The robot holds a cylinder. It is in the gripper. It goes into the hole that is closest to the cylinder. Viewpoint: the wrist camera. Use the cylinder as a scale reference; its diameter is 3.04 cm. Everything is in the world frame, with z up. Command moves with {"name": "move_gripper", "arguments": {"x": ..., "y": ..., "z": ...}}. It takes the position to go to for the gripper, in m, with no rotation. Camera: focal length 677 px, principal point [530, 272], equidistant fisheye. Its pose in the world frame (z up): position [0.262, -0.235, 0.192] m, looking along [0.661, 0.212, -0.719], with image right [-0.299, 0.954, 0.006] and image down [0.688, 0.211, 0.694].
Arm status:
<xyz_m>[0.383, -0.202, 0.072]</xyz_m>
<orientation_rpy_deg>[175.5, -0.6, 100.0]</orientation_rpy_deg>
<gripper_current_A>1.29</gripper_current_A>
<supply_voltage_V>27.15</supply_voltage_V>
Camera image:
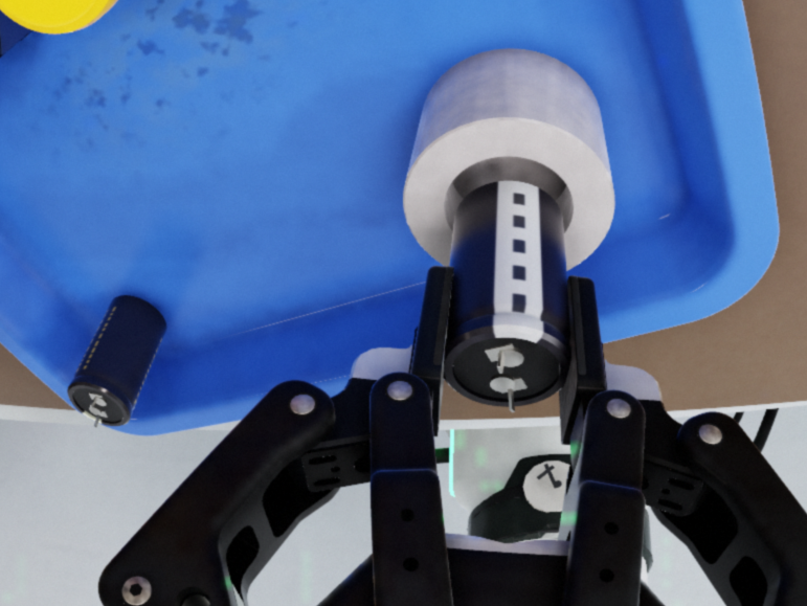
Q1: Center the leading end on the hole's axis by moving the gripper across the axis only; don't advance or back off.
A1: {"name": "move_gripper", "arguments": {"x": 0.379, "y": -0.203, "z": 0.072}}
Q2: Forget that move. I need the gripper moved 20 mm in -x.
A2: {"name": "move_gripper", "arguments": {"x": 0.363, "y": -0.202, "z": 0.072}}
